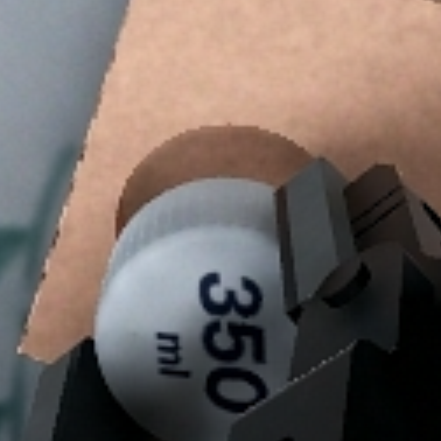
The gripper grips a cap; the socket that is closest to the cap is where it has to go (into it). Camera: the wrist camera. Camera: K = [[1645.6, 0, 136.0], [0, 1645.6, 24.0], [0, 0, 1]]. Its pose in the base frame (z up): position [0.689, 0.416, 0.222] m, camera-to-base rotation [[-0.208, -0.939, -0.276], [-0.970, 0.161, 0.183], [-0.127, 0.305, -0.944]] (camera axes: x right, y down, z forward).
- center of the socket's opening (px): (232, 234)
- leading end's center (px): (228, 289)
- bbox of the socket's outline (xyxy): [115, 124, 350, 339]
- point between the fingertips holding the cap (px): (236, 345)
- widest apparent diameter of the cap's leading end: 244 px
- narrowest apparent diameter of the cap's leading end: 219 px
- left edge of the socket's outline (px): (116, 213)
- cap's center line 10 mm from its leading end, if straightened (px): (221, 329)
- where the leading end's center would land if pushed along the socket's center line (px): (241, 207)

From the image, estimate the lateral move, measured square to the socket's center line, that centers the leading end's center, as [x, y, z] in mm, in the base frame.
[-3.7, 2.0, 0.0]

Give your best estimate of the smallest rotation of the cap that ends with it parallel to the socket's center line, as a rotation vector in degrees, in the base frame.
[-2, 0, 0]

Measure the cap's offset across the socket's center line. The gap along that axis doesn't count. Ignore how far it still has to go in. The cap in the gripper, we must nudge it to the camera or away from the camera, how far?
Away from the camera, 4.2 mm.

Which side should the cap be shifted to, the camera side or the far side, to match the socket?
The far side, 4.2 mm.

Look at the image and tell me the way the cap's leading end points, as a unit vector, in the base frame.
[0.00, 0.03, -1.00]

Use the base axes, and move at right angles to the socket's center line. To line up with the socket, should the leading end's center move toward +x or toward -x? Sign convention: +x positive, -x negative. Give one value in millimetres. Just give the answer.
-3.7
